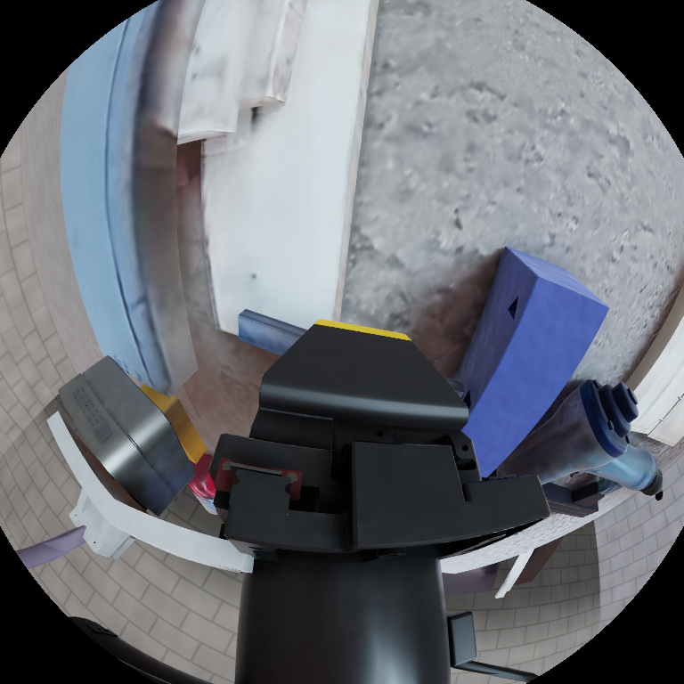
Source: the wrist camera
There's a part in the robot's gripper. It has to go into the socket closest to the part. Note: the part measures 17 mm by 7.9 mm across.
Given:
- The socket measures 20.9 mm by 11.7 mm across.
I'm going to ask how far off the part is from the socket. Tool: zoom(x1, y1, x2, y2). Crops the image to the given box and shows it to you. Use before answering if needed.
zoom(430, 330, 540, 440)
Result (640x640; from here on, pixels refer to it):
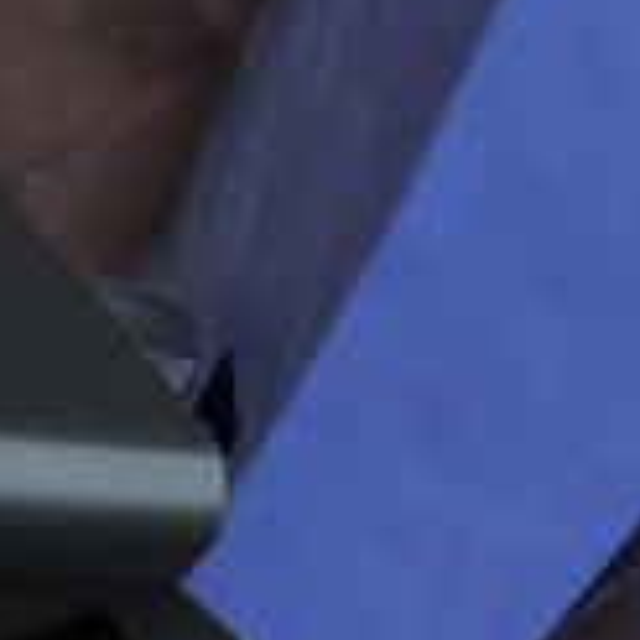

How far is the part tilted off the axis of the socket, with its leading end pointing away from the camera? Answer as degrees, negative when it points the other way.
6

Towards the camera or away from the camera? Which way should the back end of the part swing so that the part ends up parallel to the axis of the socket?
Away

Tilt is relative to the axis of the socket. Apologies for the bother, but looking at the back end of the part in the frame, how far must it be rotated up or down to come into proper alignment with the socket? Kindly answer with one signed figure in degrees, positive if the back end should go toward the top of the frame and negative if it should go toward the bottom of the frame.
-4°

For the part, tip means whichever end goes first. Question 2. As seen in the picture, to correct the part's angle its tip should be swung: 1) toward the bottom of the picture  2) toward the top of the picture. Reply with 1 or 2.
2

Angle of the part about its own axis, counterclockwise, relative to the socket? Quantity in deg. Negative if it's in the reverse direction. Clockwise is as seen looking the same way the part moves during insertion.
1

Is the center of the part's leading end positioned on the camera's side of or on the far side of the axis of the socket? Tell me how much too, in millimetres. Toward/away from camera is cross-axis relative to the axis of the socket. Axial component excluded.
Far side, 3.5 mm

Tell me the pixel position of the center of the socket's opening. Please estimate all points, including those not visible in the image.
[187, 468]

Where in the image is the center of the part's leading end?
[154, 398]

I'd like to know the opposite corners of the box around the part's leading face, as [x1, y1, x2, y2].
[109, 303, 203, 488]

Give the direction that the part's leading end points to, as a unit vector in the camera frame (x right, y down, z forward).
[0.94, 0.32, -0.09]

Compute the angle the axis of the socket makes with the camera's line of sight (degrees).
72°

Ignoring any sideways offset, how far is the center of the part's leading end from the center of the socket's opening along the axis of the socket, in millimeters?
3.8 mm

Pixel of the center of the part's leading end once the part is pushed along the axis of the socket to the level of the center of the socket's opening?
[191, 407]

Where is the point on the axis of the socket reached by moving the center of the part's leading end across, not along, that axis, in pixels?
[149, 459]

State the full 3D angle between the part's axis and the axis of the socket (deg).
7°
